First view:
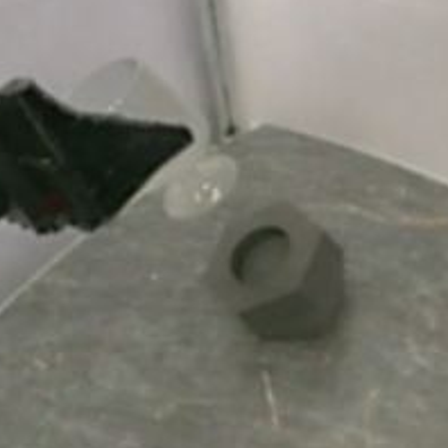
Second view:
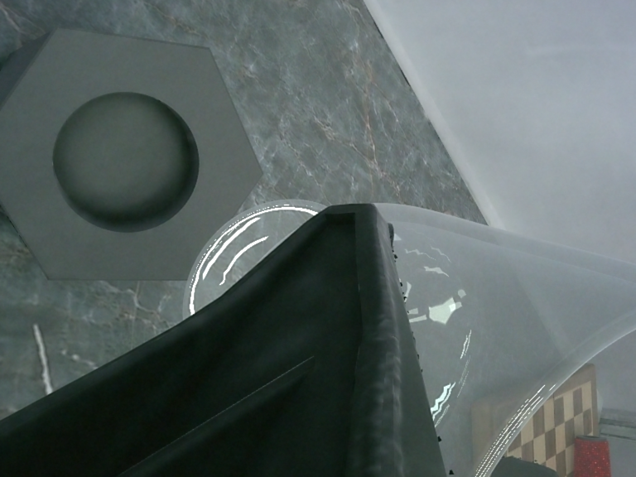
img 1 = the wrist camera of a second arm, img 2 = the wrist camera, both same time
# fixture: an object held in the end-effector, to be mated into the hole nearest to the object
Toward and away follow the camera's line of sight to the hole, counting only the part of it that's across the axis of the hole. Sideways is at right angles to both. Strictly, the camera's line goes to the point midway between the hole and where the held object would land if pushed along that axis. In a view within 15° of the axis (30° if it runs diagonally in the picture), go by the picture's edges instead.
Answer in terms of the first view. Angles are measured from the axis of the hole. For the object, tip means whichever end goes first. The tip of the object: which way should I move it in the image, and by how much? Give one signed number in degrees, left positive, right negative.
-5°
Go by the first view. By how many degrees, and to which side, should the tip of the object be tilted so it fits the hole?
5° to the right
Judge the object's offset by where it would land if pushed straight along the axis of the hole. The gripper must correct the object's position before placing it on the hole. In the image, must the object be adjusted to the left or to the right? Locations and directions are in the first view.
To the left
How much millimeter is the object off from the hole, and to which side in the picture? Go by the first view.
15.4 mm to the right
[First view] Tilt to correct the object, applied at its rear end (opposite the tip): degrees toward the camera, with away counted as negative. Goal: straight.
2°
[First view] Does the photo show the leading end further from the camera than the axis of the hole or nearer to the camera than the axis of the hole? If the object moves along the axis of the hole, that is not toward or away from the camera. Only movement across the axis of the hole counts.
Nearer
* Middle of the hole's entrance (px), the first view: [259, 254]
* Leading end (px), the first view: [201, 187]
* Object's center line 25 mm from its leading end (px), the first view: [180, 169]
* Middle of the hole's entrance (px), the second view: [128, 164]
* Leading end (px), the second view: [283, 300]
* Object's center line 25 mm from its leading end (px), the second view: [322, 329]
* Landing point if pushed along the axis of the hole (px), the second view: [193, 203]
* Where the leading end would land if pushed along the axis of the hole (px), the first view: [290, 256]
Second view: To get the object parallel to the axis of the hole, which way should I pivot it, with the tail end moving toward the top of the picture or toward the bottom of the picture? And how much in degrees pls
Down, 4°
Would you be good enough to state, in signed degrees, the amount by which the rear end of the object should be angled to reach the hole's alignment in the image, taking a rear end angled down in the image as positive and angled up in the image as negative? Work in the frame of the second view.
+4°
